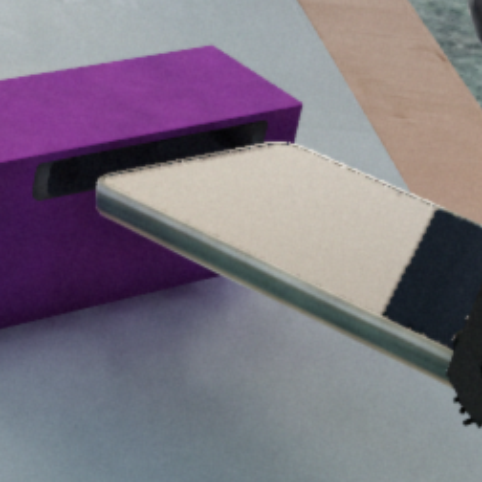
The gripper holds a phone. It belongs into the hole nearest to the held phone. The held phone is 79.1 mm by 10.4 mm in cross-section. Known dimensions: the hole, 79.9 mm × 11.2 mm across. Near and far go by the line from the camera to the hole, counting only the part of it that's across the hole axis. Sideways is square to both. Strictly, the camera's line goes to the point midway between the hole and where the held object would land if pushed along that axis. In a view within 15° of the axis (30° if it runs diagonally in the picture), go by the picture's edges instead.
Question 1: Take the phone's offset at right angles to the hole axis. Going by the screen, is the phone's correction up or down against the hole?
The correction is down on the screen.
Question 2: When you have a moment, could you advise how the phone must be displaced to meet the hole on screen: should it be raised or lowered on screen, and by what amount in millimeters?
Lowered, 2.6 mm
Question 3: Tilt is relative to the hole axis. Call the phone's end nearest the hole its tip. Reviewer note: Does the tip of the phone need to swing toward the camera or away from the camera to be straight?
The tip needs to swing 5° toward the camera.
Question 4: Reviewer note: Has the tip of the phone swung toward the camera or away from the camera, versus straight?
The tip has swung 5° away from the camera.
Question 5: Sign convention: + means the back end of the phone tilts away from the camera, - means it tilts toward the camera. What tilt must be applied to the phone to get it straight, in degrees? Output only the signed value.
+5
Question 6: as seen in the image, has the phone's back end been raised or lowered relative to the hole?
it's been raised.
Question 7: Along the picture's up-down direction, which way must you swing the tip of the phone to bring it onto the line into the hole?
Upward
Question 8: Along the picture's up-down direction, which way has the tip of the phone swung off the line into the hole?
Downward
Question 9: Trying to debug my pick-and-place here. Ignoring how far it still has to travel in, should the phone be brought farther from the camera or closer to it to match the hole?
Closer
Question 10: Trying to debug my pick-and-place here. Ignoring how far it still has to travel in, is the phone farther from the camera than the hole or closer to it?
Farther
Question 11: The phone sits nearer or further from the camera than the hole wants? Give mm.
Further, 3.8 mm.
